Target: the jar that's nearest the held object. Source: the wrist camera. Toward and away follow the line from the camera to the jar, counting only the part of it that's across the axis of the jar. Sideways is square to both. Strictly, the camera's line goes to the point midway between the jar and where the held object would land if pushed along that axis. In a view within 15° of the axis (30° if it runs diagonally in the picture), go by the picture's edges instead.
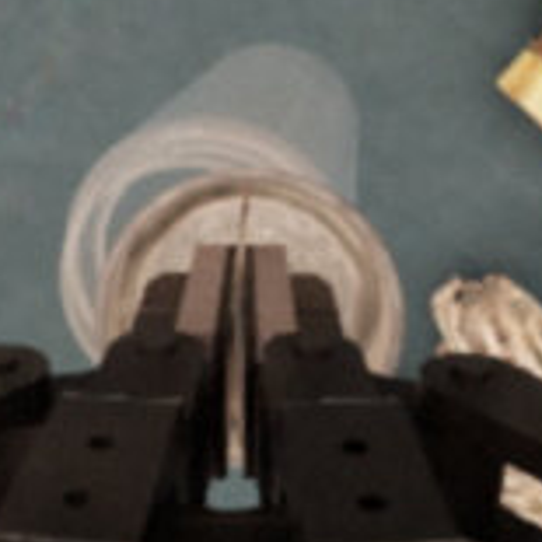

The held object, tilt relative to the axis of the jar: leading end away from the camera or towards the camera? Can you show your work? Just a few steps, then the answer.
If it were straight, the held object would be seen about 22° from end-on
It's seen about 12° from end-on
Its back end leans 22 - 12 = 10° towards the camera, so its leading end points away from the camera
=> Away
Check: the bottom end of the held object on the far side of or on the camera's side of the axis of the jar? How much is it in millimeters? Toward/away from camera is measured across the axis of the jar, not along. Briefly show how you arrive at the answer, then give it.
Leading end at (249, 305), jar at (191, 291)
Gap along the axis ≈ 27.0 mm
Pushed straight in, it lands at (264, 258)
Its miss has a component of 58.1 px towards the camera
Scale that way ≈ 4.49 px/mm
Offset = 58.1 / 4.49 = 12.9 mm
=> 12.9 mm to the camera's side
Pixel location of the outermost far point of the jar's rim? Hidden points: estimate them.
(149, 395)
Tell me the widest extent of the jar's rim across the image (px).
252
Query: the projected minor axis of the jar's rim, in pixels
229
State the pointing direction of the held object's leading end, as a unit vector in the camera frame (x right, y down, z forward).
[-0.01, -0.07, 1.00]
